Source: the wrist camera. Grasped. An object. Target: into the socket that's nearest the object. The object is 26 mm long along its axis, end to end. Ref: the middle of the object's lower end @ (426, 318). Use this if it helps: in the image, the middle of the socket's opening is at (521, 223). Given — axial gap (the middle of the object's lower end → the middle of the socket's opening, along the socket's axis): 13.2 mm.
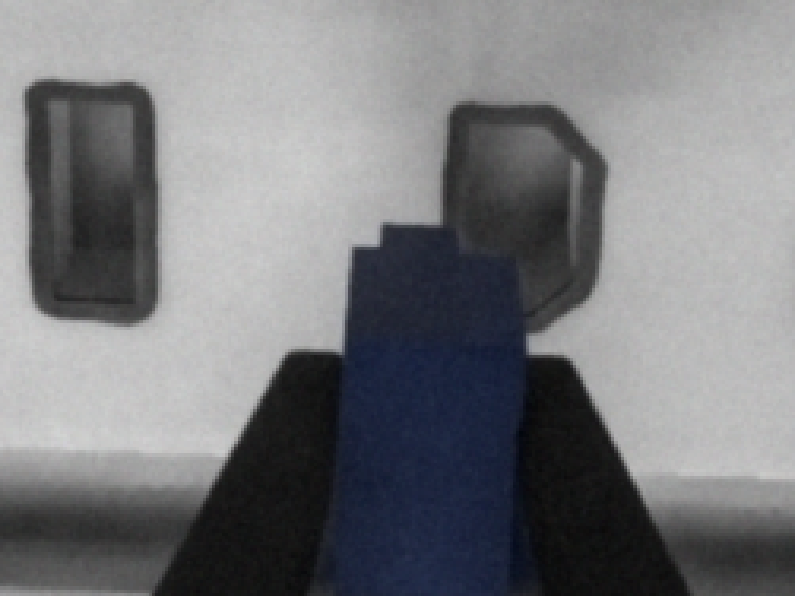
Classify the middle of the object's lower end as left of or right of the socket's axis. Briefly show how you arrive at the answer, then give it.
Leading end at (426, 318), socket at (521, 223)
Gap along the axis ≈ 13.2 mm
Pushed straight in, it lands at (428, 245)
Its miss has a component of 93.8 px left
Scale that way ≈ 11.52 px/mm
Offset = 93.8 / 11.52 = 8.1 mm
Final answer: Left
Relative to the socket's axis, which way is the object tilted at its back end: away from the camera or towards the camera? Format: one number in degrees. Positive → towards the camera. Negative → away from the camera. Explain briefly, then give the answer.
If it were straight, the object would be seen about 29° from end-on
It's seen about 25° from end-on
Its back end leans 29 - 25 = 4° towards the camera, so its leading end points away from the camera
Final answer: 4
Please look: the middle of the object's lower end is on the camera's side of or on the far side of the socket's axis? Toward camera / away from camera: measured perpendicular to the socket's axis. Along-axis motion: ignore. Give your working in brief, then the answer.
Leading end at (426, 318), socket at (521, 223)
Gap along the axis ≈ 13.2 mm
Pushed straight in, it lands at (428, 245)
Its miss has a component of 19.7 px away from the camera
Scale that way ≈ 10.32 px/mm
Offset = 19.7 / 10.32 = 1.9 mm
Final answer: Far side
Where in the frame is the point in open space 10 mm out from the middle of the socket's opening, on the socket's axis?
(525, 277)
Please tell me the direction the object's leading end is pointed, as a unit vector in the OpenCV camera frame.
[0.01, -0.32, 0.95]
